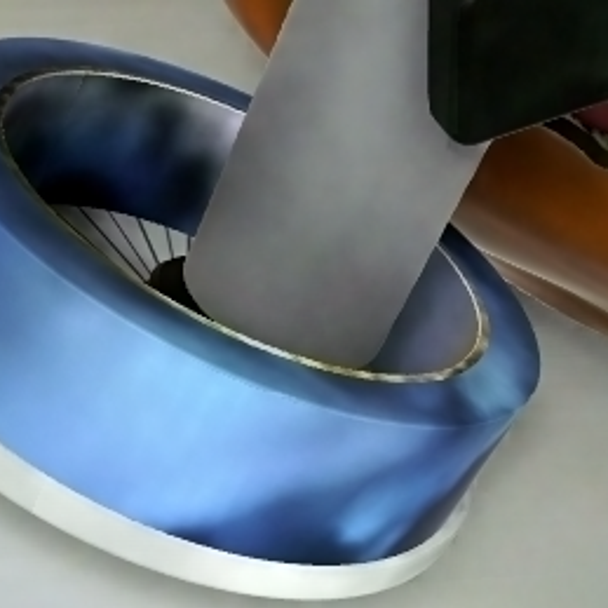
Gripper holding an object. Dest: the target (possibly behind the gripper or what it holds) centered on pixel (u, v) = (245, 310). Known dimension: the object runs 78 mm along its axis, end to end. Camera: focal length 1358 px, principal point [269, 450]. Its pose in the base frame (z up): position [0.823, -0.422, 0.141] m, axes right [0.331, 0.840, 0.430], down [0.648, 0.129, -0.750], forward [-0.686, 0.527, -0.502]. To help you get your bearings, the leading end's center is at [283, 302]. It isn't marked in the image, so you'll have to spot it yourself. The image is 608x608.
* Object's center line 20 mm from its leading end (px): [338, 187]
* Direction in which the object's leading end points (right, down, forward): [-0.37, 0.74, 0.56]
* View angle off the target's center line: 65°
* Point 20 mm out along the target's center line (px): [305, 196]
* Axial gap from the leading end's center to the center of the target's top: 3.9 mm
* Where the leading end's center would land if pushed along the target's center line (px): [272, 323]

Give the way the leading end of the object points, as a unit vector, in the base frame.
[-0.02, 0.07, -1.00]

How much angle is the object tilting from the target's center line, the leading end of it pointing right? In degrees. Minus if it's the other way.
3

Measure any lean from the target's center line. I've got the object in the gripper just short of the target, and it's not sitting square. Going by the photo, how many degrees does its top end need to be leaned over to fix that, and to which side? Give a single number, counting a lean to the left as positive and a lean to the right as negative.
-3°

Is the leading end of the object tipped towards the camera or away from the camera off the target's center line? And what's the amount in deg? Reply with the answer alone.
4° away

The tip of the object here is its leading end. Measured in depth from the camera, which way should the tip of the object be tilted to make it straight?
Toward the camera

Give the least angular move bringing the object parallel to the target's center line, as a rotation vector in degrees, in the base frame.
[-4, -1, 0]

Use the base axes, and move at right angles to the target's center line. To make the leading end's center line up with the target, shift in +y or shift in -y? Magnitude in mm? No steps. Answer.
3.9 mm -y
